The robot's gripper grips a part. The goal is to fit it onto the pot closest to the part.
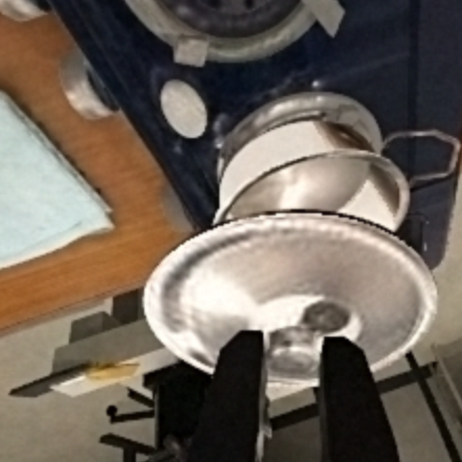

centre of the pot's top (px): (313, 230)
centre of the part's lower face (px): (292, 314)
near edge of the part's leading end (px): (259, 209)
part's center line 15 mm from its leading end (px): (293, 357)
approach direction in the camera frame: [-0.25, -0.71, 0.66]
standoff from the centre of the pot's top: 46 mm
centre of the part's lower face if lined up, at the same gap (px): (346, 324)
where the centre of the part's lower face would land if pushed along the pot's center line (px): (266, 212)
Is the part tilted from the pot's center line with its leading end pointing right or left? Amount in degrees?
right, 12°
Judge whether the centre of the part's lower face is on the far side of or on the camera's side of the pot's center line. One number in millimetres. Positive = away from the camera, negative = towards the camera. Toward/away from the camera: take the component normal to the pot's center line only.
-22
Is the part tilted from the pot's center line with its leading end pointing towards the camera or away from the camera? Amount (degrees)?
away, 10°
